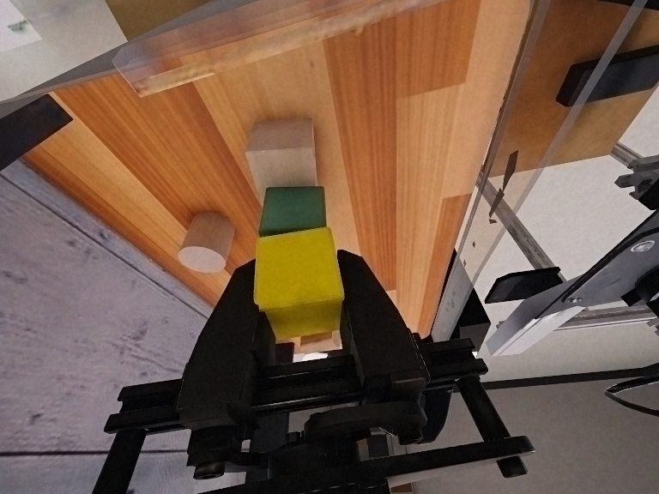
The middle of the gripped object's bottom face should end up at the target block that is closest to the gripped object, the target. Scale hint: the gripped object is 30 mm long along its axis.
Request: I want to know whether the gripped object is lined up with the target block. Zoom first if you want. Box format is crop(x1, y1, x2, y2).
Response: crop(200, 180, 380, 360)
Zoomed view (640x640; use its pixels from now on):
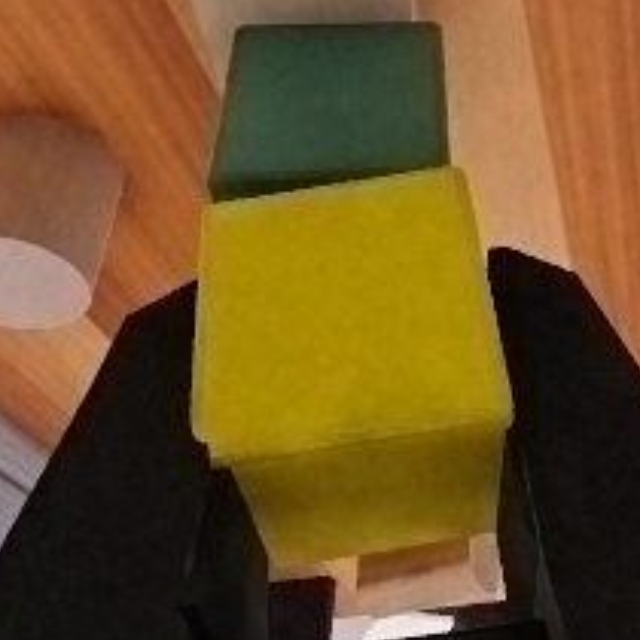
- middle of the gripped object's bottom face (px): (355, 258)

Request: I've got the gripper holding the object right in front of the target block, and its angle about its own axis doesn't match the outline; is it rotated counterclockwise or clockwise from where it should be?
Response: It's rotated 5° counterclockwise from where it should be.

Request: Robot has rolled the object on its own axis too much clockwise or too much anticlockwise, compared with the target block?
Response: anticlockwise

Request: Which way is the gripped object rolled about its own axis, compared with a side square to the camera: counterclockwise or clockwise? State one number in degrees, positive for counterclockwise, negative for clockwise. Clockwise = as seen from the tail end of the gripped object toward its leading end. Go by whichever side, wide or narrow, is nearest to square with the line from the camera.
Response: 7
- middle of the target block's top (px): (339, 259)
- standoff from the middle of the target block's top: 3.2 mm

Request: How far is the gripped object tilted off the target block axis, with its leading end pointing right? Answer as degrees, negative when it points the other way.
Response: -5

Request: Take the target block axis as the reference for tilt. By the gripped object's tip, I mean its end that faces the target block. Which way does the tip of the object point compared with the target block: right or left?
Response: Left

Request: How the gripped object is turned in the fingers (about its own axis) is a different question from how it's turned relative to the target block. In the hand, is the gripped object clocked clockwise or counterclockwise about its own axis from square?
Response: counterclockwise

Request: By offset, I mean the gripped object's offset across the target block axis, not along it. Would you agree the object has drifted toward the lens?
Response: Yes

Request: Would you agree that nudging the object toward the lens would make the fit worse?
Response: Yes
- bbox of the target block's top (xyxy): [201, 177, 452, 326]
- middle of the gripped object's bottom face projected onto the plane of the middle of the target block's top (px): (356, 237)
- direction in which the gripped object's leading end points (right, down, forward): [-0.14, -0.76, 0.63]
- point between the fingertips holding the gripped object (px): (360, 331)
